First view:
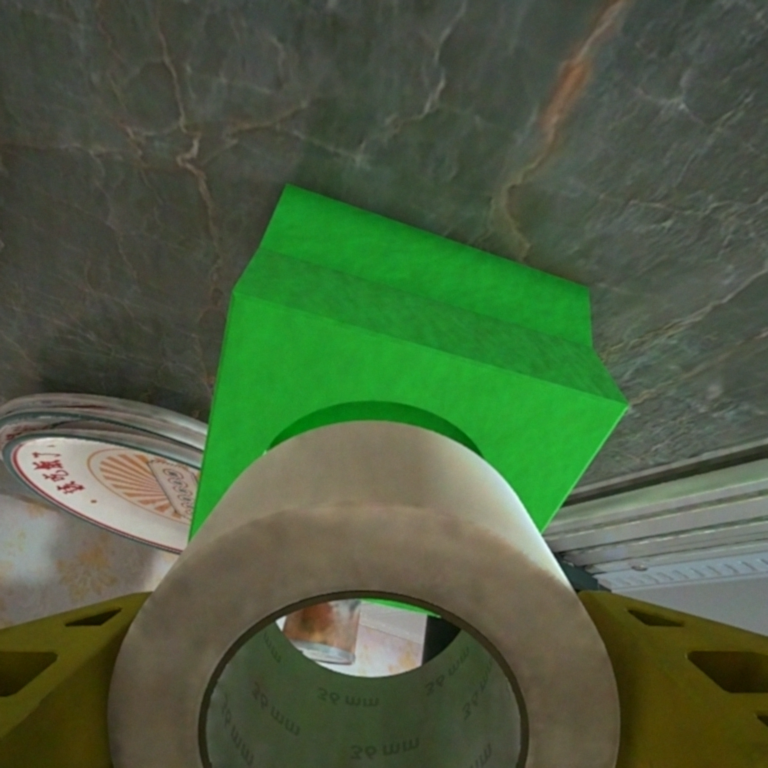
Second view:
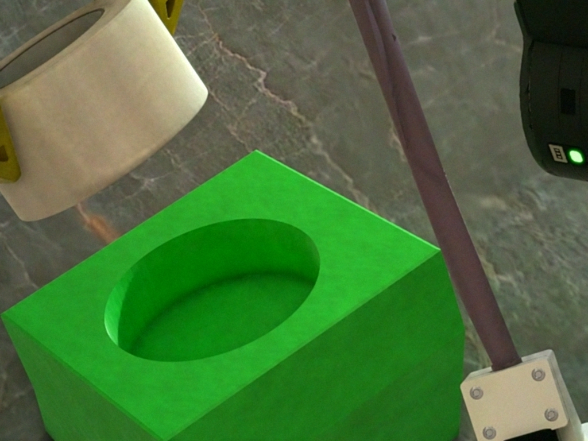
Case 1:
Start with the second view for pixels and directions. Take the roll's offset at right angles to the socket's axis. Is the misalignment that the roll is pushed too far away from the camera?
Yes
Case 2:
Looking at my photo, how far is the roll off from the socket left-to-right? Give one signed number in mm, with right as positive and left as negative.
-12.5 mm
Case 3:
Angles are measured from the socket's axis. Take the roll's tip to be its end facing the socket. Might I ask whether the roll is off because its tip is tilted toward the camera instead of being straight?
Yes
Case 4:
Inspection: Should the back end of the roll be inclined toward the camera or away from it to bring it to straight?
The back end should be inclined 17° toward the camera.
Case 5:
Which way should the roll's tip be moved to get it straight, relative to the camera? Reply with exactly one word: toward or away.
away
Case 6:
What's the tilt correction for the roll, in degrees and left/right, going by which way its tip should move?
13° left
